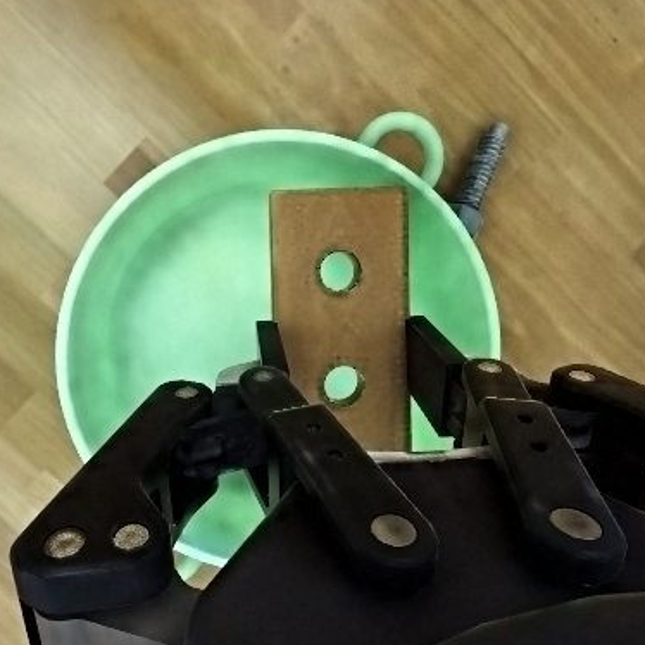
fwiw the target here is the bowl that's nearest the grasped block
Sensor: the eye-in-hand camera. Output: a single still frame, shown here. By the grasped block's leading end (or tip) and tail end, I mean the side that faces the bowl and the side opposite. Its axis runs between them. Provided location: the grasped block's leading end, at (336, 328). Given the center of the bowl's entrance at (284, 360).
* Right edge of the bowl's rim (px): (492, 357)
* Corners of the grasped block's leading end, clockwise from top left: (268, 194), (399, 190), (403, 458), (275, 461)
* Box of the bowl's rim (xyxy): [67, 141, 491, 564]
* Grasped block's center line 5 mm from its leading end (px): (339, 329)
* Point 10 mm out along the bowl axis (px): (289, 365)
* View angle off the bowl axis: 14°
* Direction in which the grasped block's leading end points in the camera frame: [0.01, -0.05, 1.00]
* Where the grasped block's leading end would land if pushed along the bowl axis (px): (331, 326)
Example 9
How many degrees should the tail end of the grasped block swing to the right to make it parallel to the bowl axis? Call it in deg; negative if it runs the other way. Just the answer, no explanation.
4
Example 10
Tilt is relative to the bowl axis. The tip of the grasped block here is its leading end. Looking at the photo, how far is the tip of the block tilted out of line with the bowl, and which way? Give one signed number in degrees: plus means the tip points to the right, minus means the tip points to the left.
4°
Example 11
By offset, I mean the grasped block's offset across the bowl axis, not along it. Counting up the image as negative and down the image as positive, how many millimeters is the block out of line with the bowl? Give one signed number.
-12 mm
